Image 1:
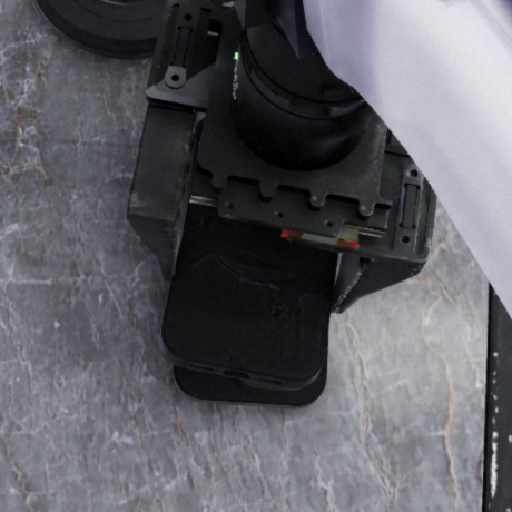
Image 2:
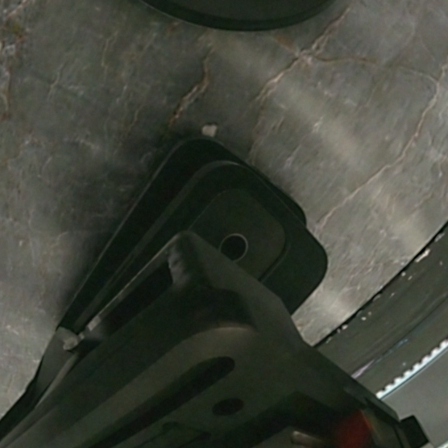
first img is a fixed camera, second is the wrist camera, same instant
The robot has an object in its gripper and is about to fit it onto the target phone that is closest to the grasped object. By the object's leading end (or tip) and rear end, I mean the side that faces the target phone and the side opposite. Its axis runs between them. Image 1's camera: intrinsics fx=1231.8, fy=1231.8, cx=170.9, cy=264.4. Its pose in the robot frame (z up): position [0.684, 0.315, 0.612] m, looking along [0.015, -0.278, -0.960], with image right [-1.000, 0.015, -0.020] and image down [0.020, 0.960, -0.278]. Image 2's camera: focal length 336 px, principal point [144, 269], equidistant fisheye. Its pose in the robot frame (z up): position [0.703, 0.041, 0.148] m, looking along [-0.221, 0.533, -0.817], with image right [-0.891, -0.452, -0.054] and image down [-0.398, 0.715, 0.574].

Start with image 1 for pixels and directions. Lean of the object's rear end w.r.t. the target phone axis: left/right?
Right
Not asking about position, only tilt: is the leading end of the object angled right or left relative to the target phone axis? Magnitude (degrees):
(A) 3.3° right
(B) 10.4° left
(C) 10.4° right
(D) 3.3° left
D
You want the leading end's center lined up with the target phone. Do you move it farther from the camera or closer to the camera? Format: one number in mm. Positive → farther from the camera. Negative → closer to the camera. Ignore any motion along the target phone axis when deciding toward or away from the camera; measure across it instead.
0.7
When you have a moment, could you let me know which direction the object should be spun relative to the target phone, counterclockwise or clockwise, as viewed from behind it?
Counterclockwise
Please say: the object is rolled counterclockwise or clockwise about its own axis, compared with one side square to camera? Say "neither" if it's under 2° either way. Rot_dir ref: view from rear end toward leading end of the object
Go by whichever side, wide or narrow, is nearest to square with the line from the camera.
Counterclockwise
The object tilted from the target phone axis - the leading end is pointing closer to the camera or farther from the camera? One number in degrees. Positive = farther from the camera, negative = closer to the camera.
-13.0
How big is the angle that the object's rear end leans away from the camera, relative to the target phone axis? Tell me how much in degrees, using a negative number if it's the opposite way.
13.0
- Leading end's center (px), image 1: [259, 237]
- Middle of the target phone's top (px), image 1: [257, 253]
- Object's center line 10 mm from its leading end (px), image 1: [262, 227]
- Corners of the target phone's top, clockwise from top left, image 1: [195, 112], [335, 121], [323, 404], [174, 393]
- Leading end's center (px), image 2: [164, 335]
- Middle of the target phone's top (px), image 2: [166, 293]
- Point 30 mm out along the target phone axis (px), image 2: [165, 336]
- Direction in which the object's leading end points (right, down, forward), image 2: [-0.13, -0.45, 0.88]
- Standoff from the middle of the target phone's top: 29.0 mm
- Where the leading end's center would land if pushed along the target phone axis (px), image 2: [165, 294]
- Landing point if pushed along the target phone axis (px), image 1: [256, 254]
